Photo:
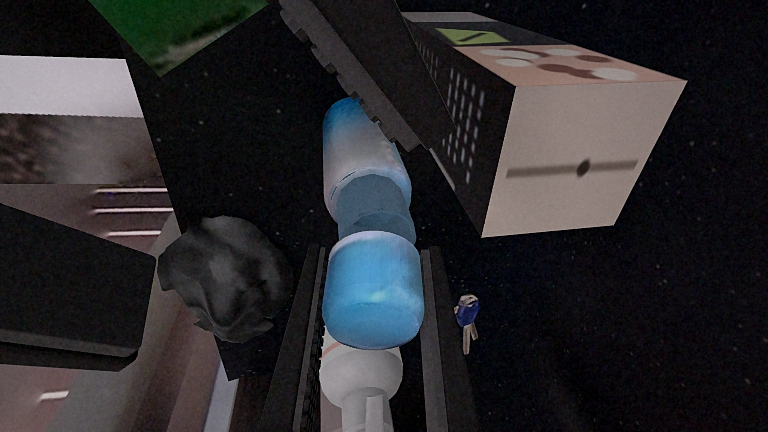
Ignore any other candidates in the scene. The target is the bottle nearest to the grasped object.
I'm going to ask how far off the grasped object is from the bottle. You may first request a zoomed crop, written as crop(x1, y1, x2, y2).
crop(270, 160, 460, 350)
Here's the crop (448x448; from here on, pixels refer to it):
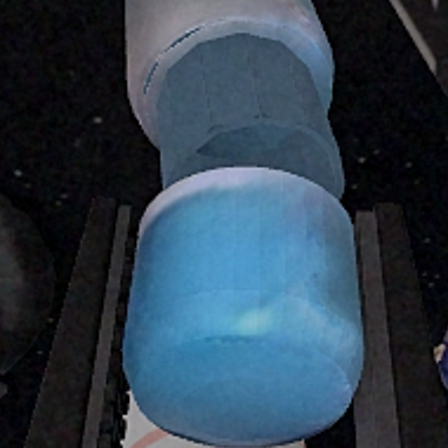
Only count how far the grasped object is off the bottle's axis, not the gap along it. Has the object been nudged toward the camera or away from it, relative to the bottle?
Away from it
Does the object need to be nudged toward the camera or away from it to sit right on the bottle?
Toward it
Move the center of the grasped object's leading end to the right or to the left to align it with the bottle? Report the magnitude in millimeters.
3.5 mm right
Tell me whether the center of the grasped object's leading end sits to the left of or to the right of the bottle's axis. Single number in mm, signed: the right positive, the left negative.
-3.5
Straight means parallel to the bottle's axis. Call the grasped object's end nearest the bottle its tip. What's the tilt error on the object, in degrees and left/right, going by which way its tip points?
9.4° right
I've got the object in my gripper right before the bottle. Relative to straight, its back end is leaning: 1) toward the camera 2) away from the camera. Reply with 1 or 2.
2
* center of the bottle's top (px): (256, 192)
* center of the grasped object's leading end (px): (246, 243)
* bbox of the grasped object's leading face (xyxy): [138, 167, 353, 307]
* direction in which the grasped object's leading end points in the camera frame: [0.00, -0.67, 0.74]
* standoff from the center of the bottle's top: 5.0 mm
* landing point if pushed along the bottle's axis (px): (243, 224)
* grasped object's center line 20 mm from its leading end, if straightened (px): (262, 330)
